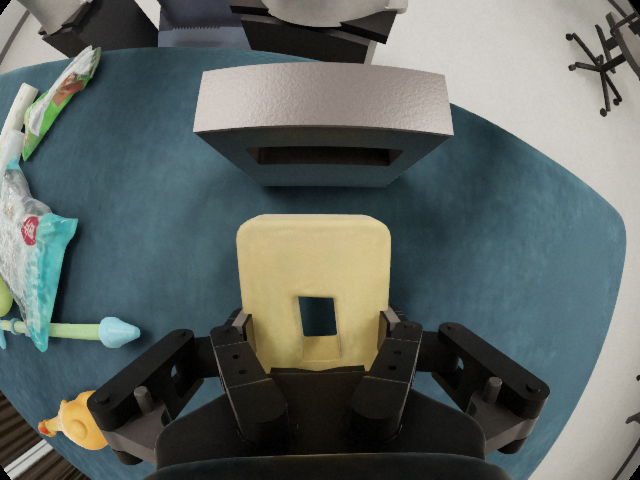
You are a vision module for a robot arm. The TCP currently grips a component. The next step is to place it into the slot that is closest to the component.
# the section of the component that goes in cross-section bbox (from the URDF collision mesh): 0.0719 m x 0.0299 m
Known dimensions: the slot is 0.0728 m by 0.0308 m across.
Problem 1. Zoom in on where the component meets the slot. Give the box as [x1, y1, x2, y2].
[110, 110, 480, 480]
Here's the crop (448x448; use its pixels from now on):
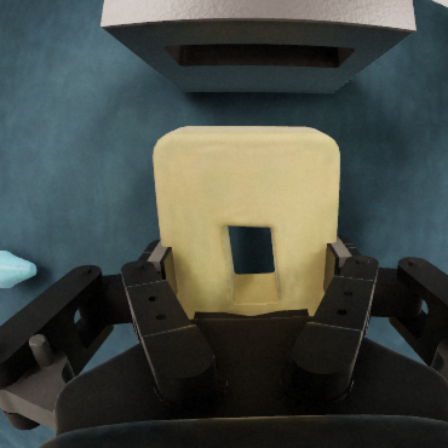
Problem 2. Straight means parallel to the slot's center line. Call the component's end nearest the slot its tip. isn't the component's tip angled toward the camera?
yes
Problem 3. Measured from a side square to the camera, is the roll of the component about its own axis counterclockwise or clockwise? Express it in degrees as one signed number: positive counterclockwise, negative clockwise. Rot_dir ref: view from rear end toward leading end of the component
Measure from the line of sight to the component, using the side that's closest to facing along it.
0
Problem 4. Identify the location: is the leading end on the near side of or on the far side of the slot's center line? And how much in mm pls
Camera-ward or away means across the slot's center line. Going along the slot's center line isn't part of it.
2.6 mm to the far side
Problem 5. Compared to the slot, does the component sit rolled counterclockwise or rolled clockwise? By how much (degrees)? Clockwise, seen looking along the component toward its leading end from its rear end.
2° clockwise
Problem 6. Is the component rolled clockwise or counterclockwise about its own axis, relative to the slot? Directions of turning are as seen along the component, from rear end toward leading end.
clockwise
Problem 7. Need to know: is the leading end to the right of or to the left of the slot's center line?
left
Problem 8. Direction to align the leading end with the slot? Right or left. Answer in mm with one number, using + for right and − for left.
4.8
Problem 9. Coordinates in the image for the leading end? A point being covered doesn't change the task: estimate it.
x=246, y=128
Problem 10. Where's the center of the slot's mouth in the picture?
x=259, y=55
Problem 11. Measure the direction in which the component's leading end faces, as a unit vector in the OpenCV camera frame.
[0.01, -0.98, -0.18]
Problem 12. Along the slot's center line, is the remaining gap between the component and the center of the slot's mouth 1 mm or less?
no
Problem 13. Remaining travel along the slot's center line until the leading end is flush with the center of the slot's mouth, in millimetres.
30.0 mm
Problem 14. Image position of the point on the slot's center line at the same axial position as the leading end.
x=258, y=128
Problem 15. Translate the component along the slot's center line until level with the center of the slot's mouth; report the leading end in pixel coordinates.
x=247, y=57
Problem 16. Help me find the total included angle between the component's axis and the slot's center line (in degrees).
9
